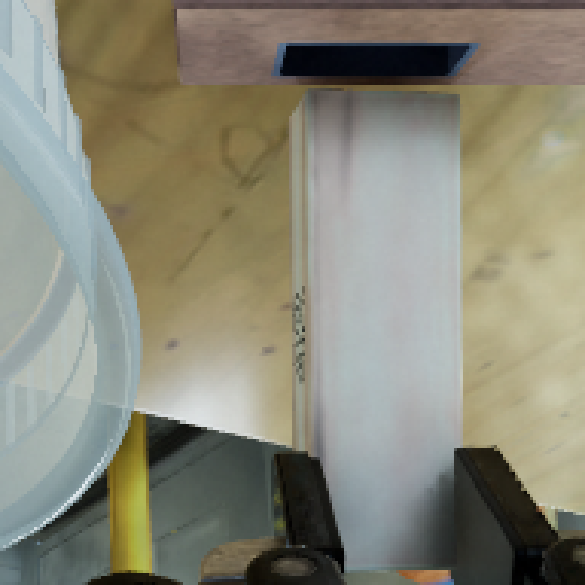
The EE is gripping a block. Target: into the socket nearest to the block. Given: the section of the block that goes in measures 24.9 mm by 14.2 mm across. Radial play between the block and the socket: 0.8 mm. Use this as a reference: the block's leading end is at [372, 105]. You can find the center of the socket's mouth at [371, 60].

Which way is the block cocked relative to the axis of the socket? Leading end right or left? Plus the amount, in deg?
Left, 1°
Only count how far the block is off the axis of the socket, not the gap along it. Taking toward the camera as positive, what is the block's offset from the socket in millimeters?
-12.0 mm
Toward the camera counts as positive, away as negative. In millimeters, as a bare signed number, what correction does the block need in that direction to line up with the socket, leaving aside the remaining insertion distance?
12.0
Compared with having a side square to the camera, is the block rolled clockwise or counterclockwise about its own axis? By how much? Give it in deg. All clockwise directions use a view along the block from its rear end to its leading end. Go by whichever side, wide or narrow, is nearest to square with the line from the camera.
Clockwise, 16°
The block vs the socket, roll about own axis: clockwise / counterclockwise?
Clockwise
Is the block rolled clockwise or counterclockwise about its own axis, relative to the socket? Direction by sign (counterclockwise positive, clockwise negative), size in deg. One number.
-7
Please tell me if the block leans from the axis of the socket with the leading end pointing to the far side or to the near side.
Far side
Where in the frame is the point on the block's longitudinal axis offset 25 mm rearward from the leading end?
[373, 261]
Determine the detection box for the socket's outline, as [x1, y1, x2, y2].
[279, 43, 473, 76]
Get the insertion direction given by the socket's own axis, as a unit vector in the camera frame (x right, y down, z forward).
[0.00, -0.99, -0.13]
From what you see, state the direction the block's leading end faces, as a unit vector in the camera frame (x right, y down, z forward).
[-0.02, -1.00, -0.05]
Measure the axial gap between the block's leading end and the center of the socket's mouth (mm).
3.4 mm
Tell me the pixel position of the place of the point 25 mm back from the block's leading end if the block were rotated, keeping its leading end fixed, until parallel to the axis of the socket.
[370, 263]
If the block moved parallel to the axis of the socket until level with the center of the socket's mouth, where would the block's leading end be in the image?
[372, 83]
